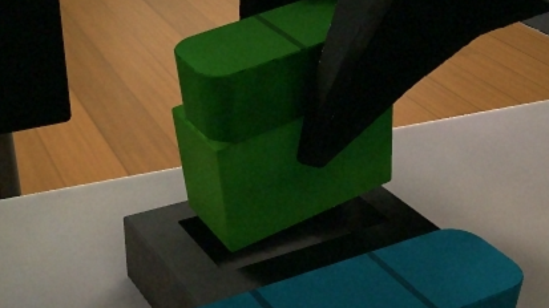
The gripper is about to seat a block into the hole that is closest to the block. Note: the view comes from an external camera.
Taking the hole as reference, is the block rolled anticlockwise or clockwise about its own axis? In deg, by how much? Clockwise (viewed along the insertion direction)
0°

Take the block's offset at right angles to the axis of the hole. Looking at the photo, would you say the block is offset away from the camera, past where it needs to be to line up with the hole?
No

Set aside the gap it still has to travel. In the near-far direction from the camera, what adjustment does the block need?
Move it farther from the camera.

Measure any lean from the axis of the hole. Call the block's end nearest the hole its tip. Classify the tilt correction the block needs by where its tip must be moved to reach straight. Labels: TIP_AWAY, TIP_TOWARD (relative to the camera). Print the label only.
TIP_TOWARD

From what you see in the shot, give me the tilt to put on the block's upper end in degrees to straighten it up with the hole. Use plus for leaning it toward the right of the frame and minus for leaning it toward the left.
6°
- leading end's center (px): (291, 193)
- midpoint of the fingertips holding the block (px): (276, 142)
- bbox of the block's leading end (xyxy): [188, 141, 392, 253]
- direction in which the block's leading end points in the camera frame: [0.05, 0.76, 0.64]
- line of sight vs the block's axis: 53°
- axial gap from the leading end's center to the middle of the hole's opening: 12.3 mm
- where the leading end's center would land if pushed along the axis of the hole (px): (289, 224)
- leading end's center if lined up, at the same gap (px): (287, 189)
